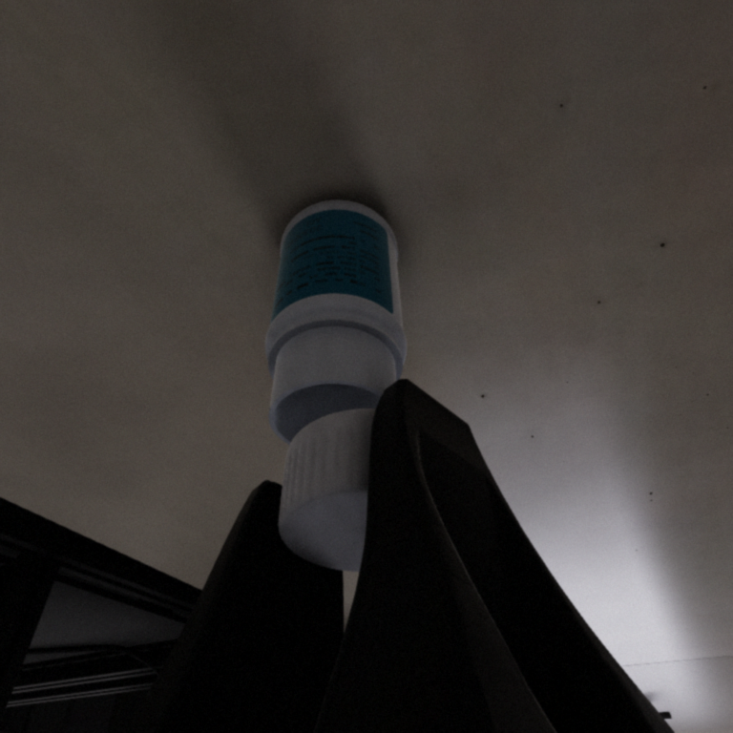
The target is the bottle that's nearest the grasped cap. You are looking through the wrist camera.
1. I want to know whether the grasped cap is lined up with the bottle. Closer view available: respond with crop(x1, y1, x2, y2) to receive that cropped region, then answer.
crop(200, 220, 580, 600)
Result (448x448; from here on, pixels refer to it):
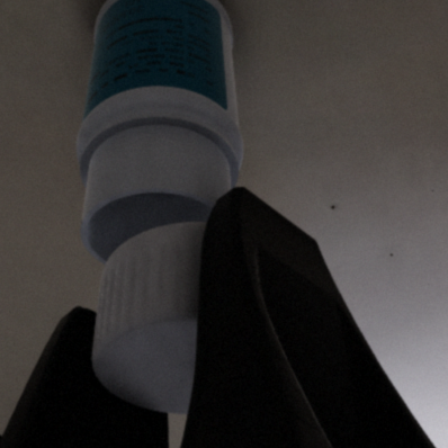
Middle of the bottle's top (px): (157, 237)
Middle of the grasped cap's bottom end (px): (196, 282)
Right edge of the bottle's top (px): (234, 237)
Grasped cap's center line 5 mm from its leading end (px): (196, 305)
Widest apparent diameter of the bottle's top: 154 px
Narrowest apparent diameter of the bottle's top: 89 px
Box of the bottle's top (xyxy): [80, 188, 234, 277]
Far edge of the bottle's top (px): (159, 277)
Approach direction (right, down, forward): [-0.02, -0.75, 0.66]
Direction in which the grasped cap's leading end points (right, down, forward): [-0.01, -0.70, 0.72]
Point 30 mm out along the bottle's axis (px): (153, 385)
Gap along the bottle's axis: 10.5 mm
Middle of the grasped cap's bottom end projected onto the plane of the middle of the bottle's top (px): (195, 236)
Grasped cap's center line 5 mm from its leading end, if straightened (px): (197, 306)
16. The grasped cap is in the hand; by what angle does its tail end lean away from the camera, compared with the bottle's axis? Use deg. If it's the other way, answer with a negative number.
-5
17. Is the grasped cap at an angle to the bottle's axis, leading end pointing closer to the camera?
No
